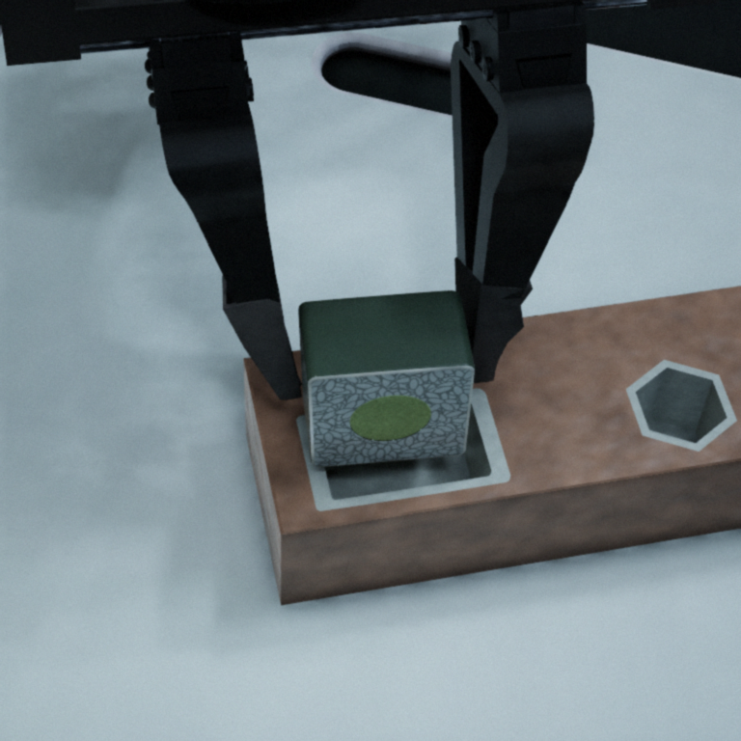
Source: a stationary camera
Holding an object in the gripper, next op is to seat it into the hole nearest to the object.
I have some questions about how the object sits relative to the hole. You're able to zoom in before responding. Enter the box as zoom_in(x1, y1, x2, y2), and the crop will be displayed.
zoom_in(190, 210, 610, 630)
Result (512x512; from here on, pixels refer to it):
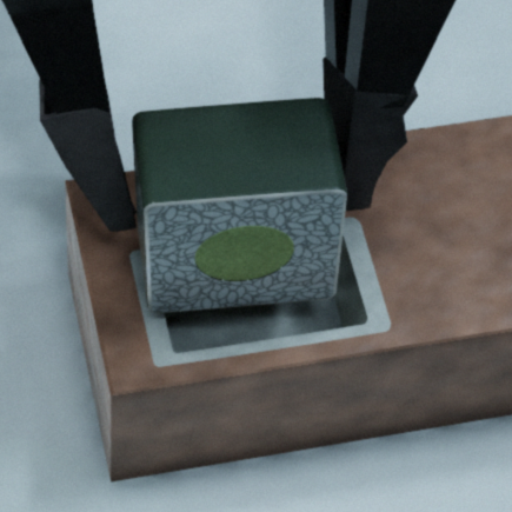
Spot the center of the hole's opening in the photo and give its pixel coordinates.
(259, 290)
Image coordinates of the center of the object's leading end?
(235, 265)
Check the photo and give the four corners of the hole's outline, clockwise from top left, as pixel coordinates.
(151, 257), (341, 228), (369, 323), (173, 354)
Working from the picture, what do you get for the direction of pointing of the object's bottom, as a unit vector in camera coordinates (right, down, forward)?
[-0.03, 0.59, 0.80]
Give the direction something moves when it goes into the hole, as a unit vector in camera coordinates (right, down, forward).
[-0.04, 0.59, 0.81]
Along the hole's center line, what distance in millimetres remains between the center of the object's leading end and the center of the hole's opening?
1.7 mm
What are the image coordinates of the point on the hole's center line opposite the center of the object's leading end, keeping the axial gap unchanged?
(259, 285)
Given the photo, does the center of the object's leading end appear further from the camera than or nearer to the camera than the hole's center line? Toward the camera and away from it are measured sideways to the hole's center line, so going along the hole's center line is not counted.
further
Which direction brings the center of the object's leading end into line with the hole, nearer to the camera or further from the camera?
nearer
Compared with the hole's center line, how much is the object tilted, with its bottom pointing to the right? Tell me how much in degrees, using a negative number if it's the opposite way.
1
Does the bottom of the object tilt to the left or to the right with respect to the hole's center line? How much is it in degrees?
right, 1 deg
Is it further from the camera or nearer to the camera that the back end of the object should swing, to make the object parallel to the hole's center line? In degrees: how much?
0 deg
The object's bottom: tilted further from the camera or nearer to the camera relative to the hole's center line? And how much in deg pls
0 deg
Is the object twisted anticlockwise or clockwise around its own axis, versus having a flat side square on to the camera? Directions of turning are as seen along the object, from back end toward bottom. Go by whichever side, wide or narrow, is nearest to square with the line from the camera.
anticlockwise
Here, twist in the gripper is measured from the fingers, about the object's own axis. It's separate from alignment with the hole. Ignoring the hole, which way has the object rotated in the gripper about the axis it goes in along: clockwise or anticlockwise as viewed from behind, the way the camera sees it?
clockwise
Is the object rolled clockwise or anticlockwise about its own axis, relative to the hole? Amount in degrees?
clockwise, 5 deg
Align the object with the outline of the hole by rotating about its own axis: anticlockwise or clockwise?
anticlockwise
